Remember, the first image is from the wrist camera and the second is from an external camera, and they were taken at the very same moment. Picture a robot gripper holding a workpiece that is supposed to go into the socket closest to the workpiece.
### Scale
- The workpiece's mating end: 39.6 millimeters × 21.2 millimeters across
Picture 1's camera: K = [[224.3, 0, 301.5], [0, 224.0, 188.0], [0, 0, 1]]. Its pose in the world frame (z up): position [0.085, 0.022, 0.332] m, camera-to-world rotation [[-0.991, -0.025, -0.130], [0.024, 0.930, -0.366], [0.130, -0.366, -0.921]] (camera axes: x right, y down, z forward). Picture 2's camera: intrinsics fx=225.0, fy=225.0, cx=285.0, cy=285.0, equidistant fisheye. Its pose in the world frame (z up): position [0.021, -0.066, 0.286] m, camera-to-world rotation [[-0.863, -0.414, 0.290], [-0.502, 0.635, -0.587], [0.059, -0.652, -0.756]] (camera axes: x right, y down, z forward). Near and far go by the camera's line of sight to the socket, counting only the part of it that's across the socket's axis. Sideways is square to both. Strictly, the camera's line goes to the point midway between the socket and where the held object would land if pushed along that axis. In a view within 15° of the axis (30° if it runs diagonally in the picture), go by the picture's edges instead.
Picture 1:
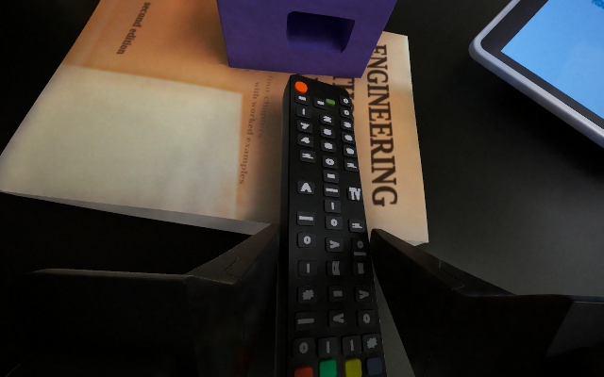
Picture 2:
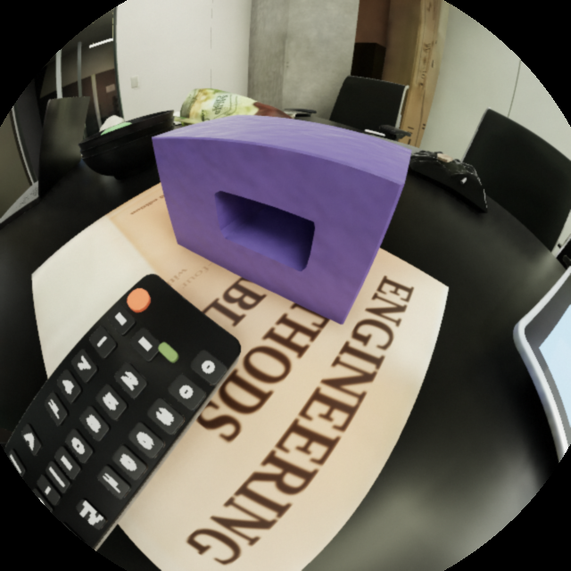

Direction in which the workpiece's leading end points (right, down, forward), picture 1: [-0.02, -0.94, 0.35]
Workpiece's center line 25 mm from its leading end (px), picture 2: [144, 374]
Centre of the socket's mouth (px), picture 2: [258, 229]
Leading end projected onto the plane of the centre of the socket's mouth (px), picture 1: [312, 53]
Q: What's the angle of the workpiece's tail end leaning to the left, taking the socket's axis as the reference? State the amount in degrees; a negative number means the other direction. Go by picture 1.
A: 1
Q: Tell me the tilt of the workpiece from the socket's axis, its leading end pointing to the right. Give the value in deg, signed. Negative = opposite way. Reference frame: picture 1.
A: 1
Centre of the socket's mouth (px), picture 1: [318, 34]
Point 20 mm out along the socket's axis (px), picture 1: [320, 56]
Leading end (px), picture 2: [196, 316]
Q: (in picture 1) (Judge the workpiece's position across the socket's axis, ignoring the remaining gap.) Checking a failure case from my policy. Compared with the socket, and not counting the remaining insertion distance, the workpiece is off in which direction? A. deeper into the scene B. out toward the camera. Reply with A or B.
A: A
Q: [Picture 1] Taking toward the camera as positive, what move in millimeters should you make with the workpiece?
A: 12.6 mm
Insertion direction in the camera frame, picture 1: [-0.02, -0.93, 0.37]
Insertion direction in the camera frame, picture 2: [0.50, -0.64, 0.59]
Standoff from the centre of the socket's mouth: 33.6 mm
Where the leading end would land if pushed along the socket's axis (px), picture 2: [256, 256]
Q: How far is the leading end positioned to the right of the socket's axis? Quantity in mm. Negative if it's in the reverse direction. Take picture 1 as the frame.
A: -4.8
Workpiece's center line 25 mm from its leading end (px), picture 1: [316, 125]
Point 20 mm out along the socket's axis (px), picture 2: [220, 262]
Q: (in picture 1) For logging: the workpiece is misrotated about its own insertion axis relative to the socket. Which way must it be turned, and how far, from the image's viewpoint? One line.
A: counterclockwise 13 degrees
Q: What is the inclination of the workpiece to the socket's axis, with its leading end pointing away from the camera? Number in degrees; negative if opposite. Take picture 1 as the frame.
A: -1
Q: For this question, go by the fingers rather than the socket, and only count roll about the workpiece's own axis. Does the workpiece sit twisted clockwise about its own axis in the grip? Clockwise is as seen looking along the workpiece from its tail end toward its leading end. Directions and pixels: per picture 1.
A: Yes
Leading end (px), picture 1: [314, 91]
